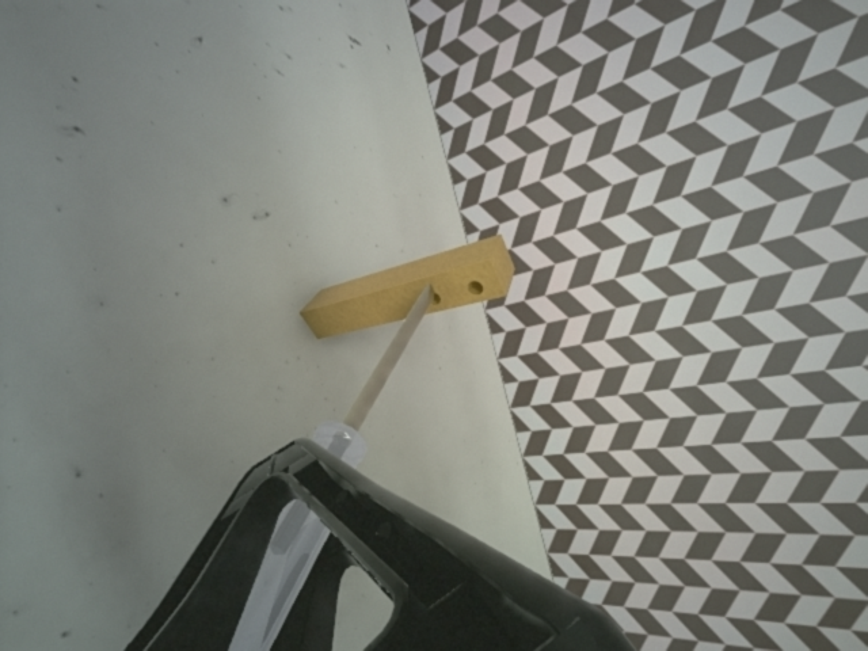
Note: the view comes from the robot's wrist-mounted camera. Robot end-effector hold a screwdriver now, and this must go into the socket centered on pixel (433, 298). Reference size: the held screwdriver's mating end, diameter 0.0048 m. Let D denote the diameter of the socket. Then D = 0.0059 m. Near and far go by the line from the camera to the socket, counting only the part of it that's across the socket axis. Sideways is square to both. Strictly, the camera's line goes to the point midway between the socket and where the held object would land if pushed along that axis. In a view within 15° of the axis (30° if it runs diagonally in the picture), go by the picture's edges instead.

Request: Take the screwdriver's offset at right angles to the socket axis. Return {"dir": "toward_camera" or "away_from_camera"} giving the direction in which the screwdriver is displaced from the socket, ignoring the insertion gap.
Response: {"dir": "toward_camera"}
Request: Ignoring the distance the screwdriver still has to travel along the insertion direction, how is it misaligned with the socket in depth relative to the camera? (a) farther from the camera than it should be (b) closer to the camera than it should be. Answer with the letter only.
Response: b
